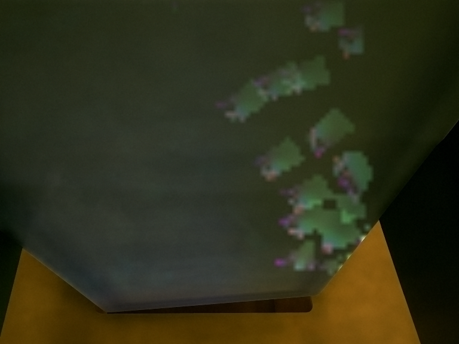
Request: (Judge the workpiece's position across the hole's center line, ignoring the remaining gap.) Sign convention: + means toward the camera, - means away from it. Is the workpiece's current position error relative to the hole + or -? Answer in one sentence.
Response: The error is +.
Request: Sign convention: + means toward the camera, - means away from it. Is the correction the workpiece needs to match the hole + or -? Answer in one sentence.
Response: The correction is -.
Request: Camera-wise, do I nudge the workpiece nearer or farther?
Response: farther
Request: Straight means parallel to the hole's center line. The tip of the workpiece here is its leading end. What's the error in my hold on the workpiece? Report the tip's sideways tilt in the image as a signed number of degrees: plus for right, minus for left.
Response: 5°
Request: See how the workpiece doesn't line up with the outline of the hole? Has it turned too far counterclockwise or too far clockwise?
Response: counterclockwise
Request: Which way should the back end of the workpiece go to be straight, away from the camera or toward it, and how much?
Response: Away from the camera, 16 degrees.
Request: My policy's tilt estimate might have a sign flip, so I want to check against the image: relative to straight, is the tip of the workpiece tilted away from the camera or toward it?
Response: The tip is tilted away from the camera.
